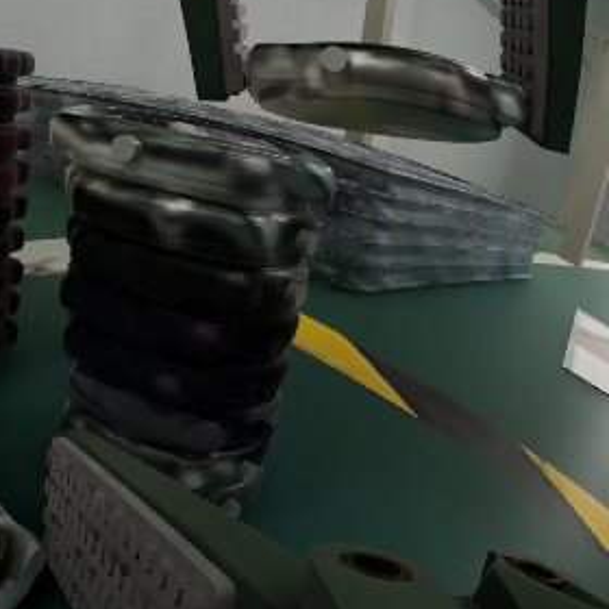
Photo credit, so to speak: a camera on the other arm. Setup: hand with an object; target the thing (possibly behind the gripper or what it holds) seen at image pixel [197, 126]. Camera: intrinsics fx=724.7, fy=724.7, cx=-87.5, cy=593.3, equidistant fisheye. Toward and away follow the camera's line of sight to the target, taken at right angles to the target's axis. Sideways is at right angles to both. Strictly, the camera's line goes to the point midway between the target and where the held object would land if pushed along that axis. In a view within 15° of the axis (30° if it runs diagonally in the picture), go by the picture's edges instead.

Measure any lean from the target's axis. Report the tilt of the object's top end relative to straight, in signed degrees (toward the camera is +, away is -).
-8.7°
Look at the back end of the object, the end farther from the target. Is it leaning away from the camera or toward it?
Away
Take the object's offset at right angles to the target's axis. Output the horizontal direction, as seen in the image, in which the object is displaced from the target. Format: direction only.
right
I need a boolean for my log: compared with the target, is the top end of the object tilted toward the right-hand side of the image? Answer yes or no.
no
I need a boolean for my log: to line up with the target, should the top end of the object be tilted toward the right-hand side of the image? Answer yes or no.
yes
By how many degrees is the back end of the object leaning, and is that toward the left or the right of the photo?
10.6°, toward the left.
